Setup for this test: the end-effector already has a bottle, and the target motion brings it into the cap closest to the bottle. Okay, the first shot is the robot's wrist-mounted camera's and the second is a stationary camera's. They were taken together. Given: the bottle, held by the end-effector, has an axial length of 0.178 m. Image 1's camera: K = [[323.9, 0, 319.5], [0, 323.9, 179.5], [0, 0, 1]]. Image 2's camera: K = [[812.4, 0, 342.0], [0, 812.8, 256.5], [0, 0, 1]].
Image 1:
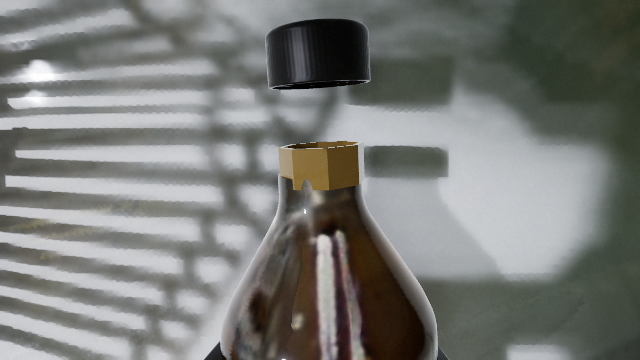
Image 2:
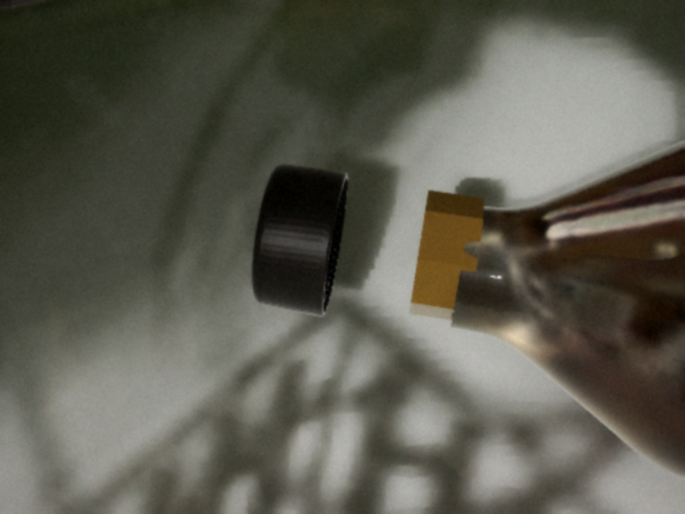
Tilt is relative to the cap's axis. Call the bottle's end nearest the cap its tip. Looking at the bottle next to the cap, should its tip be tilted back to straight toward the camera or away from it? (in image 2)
Its tip should be tilted back toward the camera.
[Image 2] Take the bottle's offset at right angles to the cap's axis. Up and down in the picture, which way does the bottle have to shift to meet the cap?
Down
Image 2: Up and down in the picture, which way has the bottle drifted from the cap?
Up
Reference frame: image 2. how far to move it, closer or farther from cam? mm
farther, 3 mm
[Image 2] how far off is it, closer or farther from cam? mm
closer, 3 mm
